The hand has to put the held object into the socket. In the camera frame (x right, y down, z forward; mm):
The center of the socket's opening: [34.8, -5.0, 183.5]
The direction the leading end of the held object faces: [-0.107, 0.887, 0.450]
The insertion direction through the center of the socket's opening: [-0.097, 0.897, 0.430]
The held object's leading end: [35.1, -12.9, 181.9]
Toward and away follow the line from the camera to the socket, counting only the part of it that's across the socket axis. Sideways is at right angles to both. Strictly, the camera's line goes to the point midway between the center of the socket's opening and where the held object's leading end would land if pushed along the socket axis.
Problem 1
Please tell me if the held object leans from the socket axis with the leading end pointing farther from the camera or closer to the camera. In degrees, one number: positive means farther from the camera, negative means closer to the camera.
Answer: 1.1

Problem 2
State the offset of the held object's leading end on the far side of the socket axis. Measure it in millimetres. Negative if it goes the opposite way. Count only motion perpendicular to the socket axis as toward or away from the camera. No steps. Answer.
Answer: 1.9

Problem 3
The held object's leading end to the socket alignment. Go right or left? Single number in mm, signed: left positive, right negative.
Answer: -0.9

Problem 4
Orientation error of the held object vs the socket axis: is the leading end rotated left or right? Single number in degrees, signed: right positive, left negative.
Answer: -0.9
